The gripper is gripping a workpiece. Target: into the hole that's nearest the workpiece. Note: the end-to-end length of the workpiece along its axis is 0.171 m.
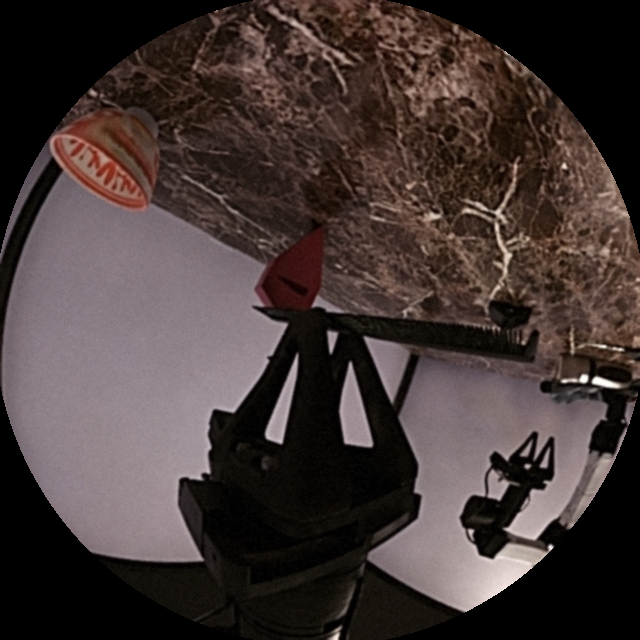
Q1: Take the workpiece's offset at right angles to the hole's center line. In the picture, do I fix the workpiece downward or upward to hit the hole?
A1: Fix it upward in the picture.

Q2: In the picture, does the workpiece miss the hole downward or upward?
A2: It misses downward in the picture.

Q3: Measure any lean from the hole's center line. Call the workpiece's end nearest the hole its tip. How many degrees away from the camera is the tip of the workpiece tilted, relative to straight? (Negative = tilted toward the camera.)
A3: -9°

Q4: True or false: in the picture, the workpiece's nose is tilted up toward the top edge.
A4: True

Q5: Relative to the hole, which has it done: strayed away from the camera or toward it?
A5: toward
